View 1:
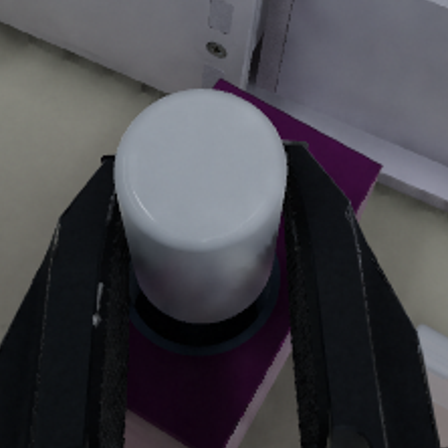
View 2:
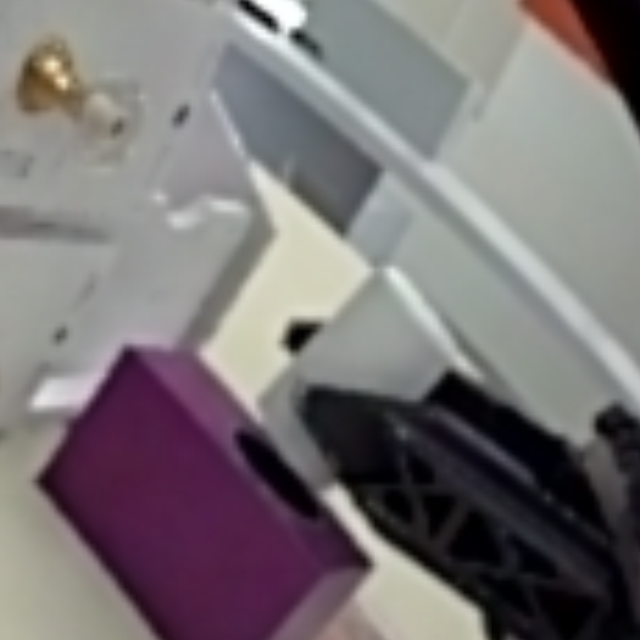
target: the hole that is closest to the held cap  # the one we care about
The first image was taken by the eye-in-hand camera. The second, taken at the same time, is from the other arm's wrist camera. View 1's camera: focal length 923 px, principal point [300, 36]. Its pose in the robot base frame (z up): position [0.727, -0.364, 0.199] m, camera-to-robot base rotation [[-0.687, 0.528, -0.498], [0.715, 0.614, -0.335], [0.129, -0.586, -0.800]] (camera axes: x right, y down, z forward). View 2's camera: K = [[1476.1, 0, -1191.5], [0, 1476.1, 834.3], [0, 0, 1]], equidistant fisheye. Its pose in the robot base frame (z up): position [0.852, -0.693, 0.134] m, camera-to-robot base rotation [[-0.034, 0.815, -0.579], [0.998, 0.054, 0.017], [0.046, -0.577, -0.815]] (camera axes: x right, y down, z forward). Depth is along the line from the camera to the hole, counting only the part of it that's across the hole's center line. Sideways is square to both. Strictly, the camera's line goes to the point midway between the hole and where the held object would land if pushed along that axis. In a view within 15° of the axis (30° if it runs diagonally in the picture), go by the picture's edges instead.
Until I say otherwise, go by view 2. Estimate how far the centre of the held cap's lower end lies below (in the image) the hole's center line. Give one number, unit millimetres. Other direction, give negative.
-1

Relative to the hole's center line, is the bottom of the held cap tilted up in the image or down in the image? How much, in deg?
up, 7 degrees

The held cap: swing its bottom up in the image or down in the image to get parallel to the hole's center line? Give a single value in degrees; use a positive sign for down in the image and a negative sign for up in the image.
7

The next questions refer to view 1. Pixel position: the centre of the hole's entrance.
[200, 274]

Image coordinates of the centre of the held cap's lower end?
[203, 252]

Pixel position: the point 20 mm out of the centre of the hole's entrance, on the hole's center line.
[205, 227]

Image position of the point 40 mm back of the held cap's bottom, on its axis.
[201, 168]

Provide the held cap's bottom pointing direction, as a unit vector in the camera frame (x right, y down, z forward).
[-0.08, 0.49, 0.87]

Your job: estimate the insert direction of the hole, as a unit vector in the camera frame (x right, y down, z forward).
[-0.13, 0.59, 0.80]

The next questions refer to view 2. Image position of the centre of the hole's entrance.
[277, 475]

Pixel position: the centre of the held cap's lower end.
[293, 444]

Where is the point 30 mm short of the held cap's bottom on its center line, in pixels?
[384, 348]

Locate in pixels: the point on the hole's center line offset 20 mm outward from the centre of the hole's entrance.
[329, 402]

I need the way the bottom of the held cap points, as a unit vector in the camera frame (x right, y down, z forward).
[-0.09, 0.47, 0.88]

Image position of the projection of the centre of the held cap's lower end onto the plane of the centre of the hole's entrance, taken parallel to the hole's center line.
[274, 471]

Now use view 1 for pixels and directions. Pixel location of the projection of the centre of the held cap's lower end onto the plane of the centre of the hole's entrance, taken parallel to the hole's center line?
[201, 269]

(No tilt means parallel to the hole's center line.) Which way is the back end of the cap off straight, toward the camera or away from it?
Toward the camera, by 7°.

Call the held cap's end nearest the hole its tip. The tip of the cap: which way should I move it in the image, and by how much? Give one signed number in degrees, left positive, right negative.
2°

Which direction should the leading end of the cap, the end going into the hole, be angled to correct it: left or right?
left
